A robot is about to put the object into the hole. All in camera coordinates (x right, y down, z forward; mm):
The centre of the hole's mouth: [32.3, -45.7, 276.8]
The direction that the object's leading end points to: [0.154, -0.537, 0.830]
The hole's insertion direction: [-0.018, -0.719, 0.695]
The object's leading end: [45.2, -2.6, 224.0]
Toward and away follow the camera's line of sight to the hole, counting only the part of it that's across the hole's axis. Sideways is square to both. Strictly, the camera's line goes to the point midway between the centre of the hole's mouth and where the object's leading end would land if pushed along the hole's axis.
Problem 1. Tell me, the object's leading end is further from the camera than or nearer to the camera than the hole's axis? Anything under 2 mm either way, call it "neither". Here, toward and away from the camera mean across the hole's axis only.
Nearer
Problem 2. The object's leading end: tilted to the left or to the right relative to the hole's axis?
Right
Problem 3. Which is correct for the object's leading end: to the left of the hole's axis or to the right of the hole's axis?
Right
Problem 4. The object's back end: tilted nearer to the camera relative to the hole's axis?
Yes
